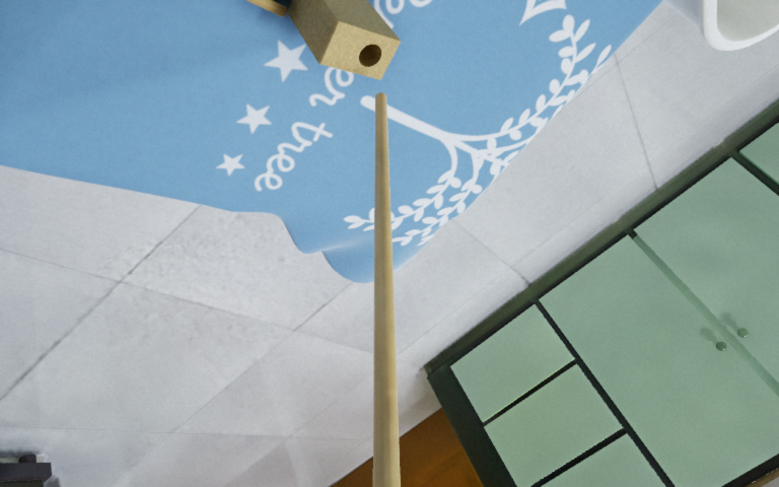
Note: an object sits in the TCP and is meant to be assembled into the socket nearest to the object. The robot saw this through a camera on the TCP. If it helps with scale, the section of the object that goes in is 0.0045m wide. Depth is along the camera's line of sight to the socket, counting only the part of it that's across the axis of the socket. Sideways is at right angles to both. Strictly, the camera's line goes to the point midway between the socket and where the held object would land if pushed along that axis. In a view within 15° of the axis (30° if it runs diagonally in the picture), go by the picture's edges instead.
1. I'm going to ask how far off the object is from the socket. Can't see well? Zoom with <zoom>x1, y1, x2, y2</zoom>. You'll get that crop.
<zoom>300, 30, 440, 170</zoom>
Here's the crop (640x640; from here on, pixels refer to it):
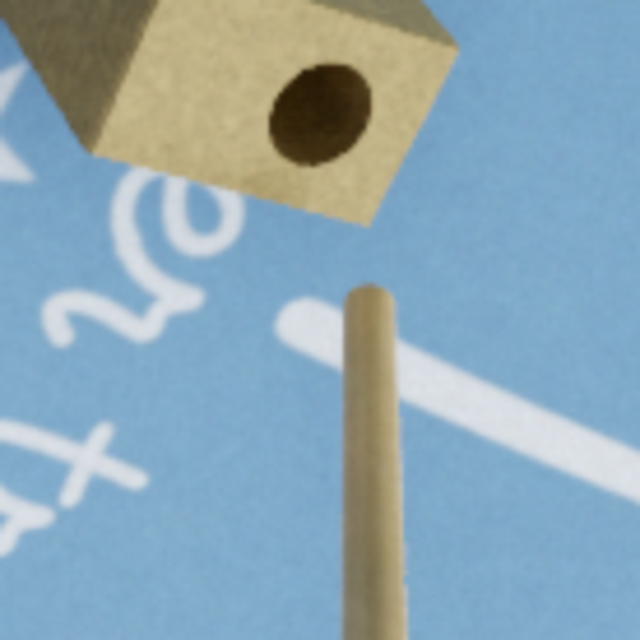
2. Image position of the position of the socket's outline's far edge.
(346, 152)
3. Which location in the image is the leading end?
(369, 302)
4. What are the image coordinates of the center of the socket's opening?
(320, 115)
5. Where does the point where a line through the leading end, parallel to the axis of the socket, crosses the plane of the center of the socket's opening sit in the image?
(301, 206)
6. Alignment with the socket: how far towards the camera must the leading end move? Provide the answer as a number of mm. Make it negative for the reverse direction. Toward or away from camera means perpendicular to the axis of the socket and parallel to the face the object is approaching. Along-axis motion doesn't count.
6
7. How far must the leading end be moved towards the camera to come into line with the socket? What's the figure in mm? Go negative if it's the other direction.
6
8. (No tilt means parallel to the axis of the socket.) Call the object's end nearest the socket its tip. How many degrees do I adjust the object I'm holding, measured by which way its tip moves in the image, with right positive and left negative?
-19°
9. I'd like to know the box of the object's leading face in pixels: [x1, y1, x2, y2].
[343, 280, 395, 324]
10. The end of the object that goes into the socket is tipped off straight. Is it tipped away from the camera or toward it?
away
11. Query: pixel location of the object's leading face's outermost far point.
(381, 321)
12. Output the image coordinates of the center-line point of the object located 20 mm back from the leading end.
(371, 461)
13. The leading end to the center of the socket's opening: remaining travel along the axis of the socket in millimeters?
14 mm
